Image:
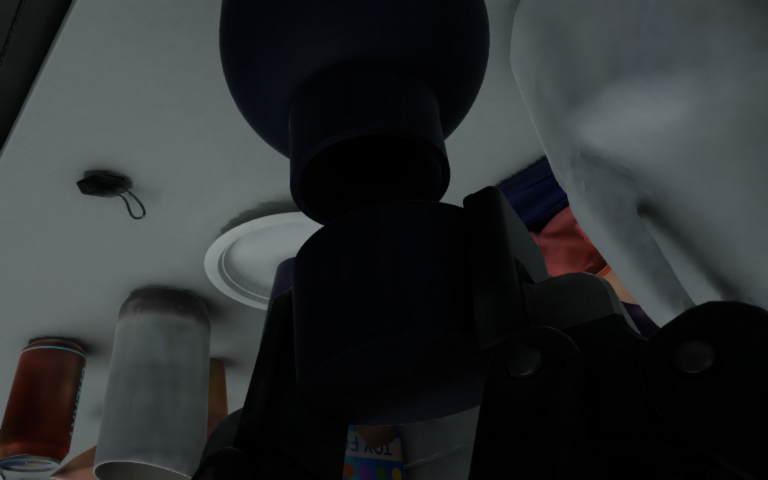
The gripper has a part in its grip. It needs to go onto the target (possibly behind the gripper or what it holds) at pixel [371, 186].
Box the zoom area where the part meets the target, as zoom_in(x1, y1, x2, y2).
zoom_in(100, 20, 520, 440)
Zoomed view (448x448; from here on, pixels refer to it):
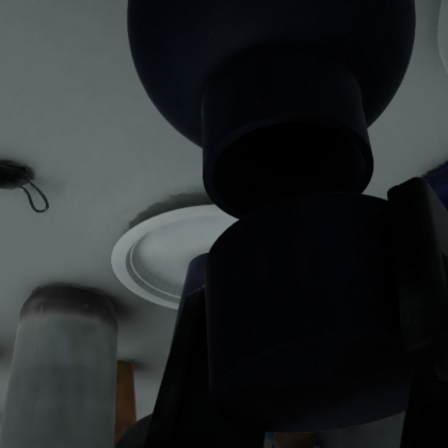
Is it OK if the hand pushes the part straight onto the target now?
No. Swing the part's tail end 2° left, pivoting on its leading end. Shift the part 0.003 m left and 0.001 m farther from the camera. Then push it straight on.
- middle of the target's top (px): (289, 177)
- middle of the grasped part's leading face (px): (314, 261)
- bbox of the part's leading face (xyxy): [203, 189, 424, 315]
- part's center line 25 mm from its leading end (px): (336, 383)
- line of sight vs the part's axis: 57°
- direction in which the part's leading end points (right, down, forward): [-0.13, -0.80, 0.58]
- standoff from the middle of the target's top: 0.022 m
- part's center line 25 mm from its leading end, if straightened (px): (331, 386)
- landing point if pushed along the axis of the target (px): (303, 173)
